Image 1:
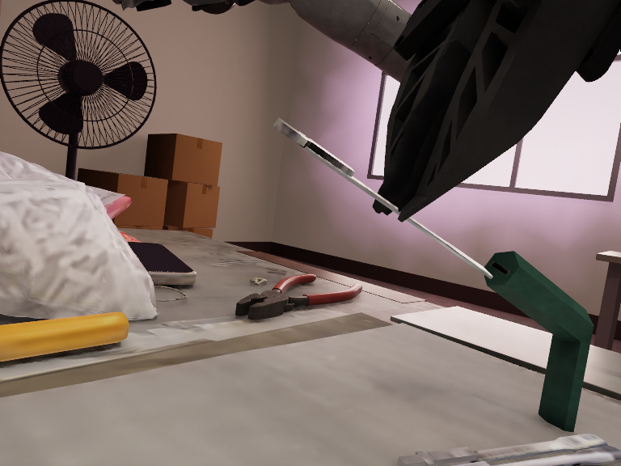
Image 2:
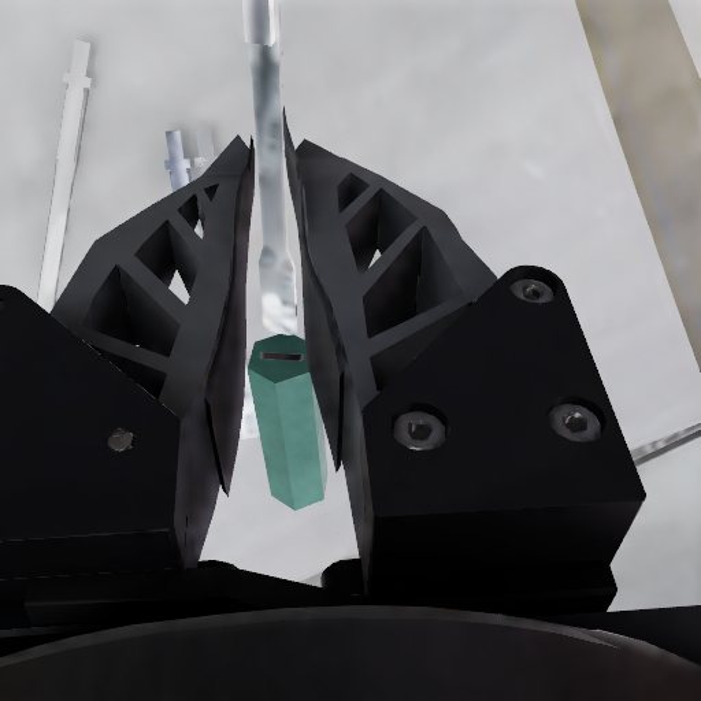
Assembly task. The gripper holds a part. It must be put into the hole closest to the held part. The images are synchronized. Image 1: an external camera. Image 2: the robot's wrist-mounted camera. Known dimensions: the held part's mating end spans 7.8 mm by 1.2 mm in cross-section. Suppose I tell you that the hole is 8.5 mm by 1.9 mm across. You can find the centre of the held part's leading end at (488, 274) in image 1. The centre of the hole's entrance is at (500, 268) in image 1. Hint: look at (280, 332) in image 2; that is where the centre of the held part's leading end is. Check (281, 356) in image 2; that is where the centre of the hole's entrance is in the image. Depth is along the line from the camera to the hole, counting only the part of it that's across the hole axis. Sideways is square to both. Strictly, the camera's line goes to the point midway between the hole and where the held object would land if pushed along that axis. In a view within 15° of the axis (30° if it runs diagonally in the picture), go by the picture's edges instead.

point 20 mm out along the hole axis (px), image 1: (465, 241)
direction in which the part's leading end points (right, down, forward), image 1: [0.80, 0.49, 0.34]
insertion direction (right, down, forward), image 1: [0.77, 0.50, 0.39]
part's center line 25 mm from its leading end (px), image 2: (275, 242)
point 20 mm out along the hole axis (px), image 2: (272, 289)
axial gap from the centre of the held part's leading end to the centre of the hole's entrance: 3.1 mm
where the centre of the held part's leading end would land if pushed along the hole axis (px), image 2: (281, 342)
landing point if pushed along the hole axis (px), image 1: (494, 278)
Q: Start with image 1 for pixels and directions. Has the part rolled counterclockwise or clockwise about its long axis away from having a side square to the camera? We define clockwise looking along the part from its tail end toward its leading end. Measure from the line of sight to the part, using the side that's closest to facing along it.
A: clockwise
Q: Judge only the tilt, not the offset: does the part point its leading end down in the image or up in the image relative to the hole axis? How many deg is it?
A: 2 degrees up
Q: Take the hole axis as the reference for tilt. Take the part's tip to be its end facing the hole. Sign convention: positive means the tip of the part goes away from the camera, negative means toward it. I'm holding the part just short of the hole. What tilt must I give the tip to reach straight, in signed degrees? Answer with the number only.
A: 3
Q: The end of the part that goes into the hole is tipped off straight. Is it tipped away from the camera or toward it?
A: toward
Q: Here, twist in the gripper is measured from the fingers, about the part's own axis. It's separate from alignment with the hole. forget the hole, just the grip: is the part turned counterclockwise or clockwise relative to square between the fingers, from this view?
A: clockwise
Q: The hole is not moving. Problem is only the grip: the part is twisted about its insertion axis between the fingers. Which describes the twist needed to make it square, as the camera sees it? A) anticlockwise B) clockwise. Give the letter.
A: A
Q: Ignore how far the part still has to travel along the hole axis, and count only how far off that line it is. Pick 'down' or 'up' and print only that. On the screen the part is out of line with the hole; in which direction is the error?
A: down
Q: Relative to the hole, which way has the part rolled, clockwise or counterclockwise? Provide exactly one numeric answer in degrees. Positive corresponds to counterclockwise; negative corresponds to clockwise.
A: -10
